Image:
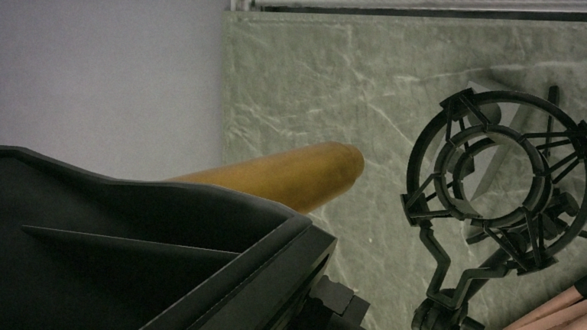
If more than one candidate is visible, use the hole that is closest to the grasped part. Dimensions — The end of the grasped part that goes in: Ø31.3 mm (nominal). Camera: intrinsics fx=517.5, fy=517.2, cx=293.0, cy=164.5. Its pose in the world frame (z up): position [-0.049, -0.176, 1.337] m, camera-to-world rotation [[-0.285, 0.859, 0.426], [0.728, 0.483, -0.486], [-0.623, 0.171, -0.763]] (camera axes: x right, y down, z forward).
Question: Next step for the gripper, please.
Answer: Tilt the grasped part's rear end 10° to the far side, pivoting on its leading end. Move the grasped part 5 mm toward the top of the picture. Then guide it straight in.

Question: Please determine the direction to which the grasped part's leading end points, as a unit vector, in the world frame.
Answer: [0.10, -0.15, -0.98]

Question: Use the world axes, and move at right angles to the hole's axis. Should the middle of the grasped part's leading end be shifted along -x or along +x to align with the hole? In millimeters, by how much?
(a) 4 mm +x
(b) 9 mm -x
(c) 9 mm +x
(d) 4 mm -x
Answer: d

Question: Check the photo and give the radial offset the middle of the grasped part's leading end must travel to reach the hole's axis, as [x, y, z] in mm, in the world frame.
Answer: [-3.6, -3.4, 0.0]

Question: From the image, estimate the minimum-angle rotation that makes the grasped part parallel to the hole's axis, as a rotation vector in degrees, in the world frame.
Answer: [8, 6, 0]

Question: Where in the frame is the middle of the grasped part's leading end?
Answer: (346, 162)

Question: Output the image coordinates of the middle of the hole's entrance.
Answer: (484, 114)

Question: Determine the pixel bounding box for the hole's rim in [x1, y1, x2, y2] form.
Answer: [467, 98, 501, 131]

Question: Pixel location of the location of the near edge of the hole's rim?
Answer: (500, 109)

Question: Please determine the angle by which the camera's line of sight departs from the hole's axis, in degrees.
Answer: 19°

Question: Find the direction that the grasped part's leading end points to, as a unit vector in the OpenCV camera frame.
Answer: [0.48, -0.15, 0.86]

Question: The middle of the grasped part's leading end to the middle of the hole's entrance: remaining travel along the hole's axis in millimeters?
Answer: Hard to tell at this size: roughly 220 to 273 mm. A closer look would help.

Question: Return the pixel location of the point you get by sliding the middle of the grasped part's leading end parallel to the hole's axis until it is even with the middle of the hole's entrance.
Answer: (485, 119)
